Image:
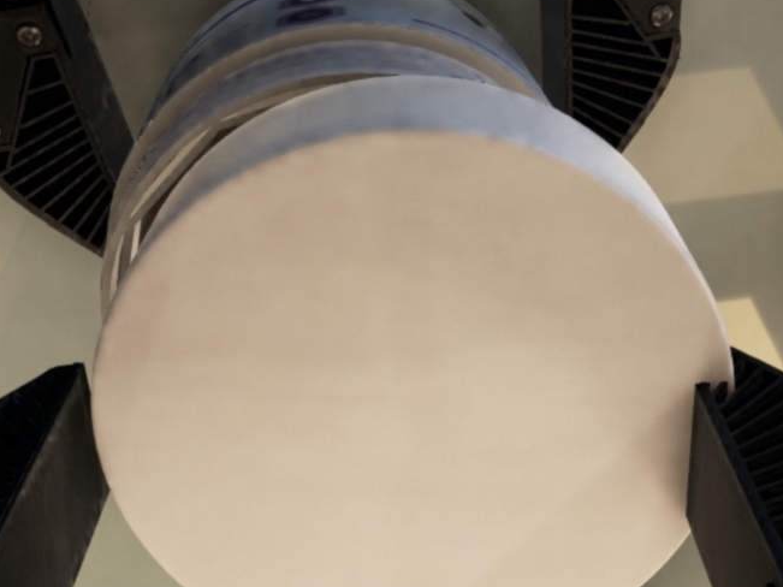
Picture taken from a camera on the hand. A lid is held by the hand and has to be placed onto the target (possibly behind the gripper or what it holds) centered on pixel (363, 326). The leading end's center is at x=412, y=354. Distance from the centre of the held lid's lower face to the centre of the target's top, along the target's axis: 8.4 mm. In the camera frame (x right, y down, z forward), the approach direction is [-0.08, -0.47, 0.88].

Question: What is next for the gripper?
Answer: Tilt the lid's back end 4 deg right, pivoting on its leading end. Move the lid 8 mm left and 2 mm towards the camera. Then guide it straight on.

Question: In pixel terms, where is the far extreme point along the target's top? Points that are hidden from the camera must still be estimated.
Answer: x=388, y=527

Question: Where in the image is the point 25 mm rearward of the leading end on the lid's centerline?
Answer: x=413, y=432

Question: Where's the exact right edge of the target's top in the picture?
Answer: x=617, y=298

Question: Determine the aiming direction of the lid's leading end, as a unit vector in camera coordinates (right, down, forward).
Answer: [-0.01, -0.48, 0.88]

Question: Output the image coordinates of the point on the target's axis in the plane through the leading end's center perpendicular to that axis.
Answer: x=365, y=349

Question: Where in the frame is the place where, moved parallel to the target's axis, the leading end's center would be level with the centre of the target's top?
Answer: x=409, y=332

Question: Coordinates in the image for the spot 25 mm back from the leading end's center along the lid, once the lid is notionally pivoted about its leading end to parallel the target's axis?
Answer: x=424, y=432
